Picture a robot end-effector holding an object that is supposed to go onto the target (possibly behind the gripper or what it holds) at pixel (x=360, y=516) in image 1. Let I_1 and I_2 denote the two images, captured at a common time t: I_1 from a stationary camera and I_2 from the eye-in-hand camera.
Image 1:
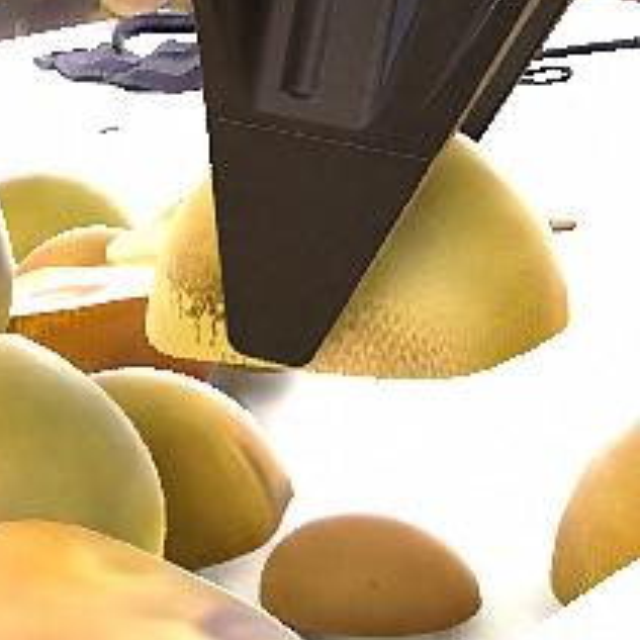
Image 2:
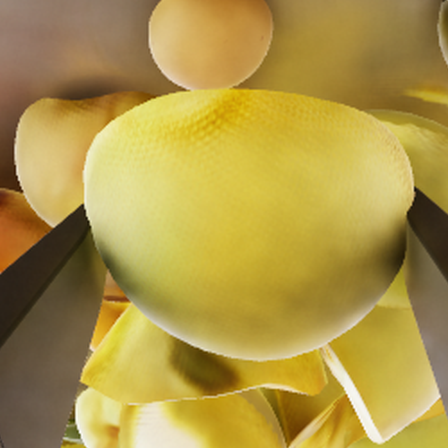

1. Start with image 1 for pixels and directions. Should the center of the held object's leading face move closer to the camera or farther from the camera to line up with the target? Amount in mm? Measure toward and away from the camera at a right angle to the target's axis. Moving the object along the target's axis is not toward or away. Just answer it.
Farther, 8.3 mm
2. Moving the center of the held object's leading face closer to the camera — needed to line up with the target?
No
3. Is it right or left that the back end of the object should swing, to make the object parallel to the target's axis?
Left
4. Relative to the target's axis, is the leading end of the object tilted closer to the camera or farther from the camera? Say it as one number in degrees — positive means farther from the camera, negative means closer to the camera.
1
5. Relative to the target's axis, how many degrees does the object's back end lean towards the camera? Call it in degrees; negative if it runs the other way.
1
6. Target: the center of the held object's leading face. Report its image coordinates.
(349, 327)
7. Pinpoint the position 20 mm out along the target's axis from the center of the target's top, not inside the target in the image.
(351, 391)
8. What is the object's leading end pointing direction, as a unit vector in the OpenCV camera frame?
[0.04, 0.97, 0.24]
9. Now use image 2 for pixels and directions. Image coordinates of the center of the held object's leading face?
(245, 185)
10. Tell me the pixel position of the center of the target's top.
(209, 72)
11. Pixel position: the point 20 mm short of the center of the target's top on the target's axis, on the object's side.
(208, 144)
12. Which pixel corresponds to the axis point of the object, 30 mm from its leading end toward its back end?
(247, 333)
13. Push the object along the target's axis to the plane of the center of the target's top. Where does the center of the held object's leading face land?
(243, 63)
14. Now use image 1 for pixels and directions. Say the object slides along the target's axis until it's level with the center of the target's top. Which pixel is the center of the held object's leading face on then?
(364, 534)
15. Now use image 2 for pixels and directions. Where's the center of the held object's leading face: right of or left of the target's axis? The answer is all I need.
Right
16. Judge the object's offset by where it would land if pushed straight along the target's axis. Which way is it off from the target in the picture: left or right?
Right
